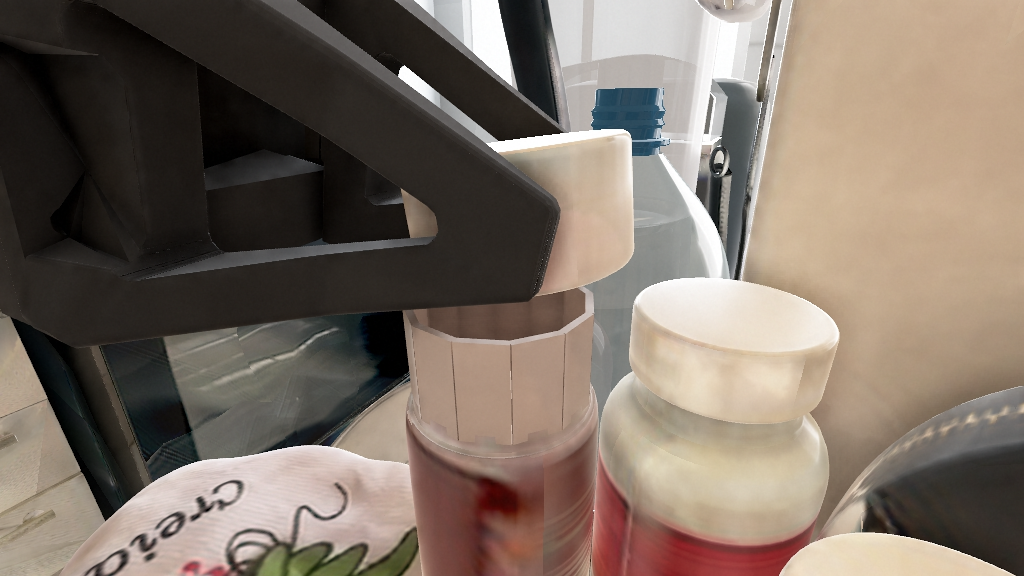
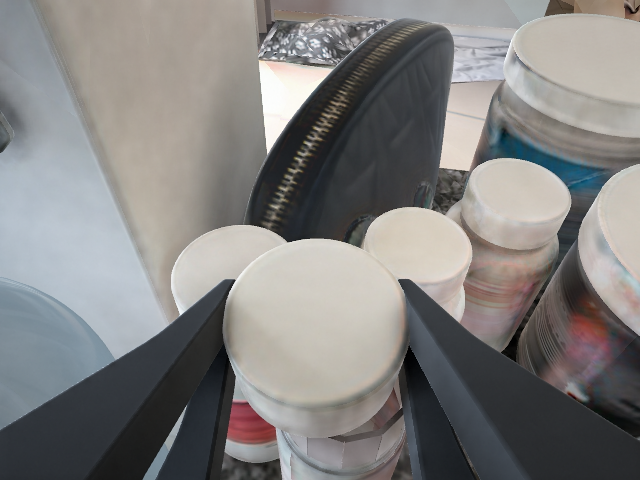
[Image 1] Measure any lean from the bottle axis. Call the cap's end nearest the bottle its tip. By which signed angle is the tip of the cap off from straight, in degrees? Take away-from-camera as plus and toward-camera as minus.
-3°

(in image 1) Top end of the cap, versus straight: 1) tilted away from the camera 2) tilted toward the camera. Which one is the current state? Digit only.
1

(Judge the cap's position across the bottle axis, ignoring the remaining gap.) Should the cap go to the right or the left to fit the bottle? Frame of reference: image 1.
It should go to the left.

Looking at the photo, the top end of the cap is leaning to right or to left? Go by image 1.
left

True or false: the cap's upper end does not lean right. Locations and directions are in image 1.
true

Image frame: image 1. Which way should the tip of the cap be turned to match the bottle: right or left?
Left

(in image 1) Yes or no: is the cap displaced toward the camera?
No
